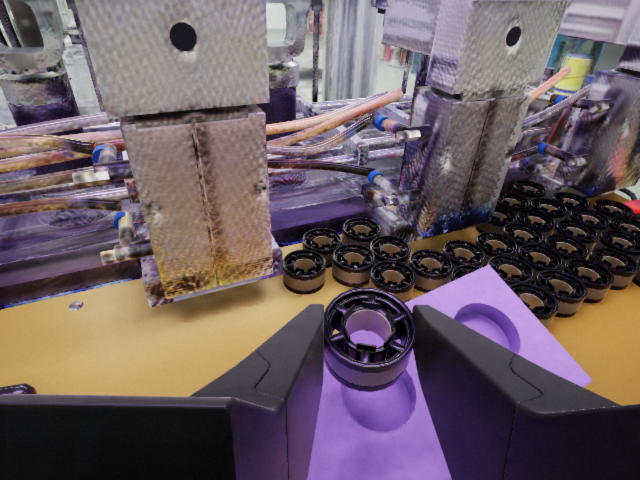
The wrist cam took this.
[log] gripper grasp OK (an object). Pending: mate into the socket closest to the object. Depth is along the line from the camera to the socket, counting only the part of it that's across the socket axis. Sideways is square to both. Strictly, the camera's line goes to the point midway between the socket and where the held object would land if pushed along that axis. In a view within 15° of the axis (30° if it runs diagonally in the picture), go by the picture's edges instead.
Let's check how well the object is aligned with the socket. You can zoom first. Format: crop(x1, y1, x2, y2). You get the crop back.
crop(250, 280, 450, 480)
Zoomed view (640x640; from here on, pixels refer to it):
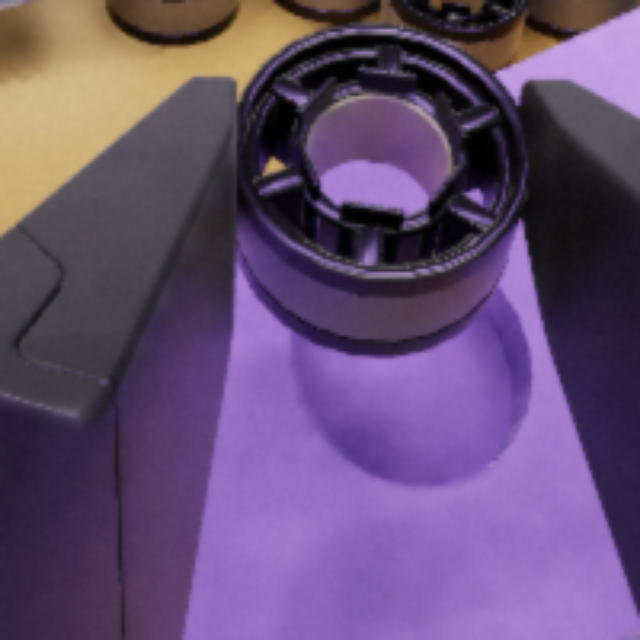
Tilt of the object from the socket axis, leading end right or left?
Right
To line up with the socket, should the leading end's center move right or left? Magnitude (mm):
Right, 9.9 mm
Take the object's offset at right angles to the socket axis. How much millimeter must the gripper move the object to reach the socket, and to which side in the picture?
9.9 mm to the right
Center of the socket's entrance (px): (411, 354)
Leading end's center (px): (368, 222)
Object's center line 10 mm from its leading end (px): (376, 164)
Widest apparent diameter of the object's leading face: 281 px
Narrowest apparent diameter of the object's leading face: 247 px
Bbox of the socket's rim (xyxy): [291, 236, 532, 487]
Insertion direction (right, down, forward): [-0.08, 0.61, 0.79]
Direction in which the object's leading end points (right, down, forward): [0.01, 0.71, 0.71]
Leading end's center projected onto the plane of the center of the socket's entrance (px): (323, 324)
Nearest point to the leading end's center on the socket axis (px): (474, 258)
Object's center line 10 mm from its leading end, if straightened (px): (388, 178)
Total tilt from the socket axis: 9 deg
